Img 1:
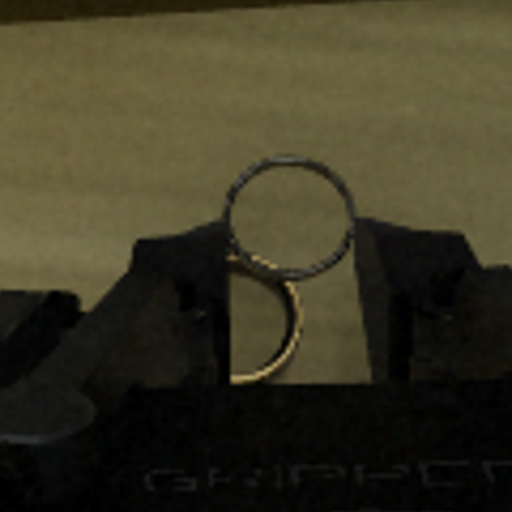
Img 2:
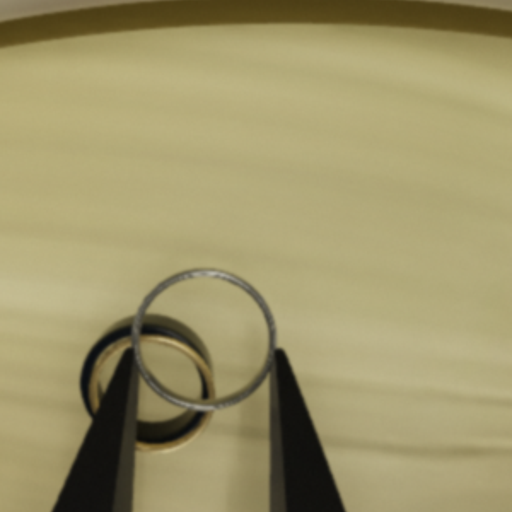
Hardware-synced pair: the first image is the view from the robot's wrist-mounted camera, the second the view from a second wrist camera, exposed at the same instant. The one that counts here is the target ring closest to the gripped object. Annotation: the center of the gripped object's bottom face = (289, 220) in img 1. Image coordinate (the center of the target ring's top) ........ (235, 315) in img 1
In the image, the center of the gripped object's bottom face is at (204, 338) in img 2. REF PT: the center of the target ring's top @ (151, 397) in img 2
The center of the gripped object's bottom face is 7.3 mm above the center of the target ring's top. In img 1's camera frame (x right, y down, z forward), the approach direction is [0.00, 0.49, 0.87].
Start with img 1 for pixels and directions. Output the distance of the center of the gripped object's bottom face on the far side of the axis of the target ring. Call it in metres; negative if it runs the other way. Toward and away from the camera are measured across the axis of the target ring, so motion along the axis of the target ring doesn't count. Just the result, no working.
0.0131
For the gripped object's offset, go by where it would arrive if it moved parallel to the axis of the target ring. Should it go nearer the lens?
Yes
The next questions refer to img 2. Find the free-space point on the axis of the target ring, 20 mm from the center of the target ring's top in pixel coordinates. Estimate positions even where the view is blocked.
(133, 456)
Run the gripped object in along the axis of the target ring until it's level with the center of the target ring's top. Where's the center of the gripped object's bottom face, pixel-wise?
(205, 324)
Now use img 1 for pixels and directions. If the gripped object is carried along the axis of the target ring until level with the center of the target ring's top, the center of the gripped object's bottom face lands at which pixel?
(288, 237)
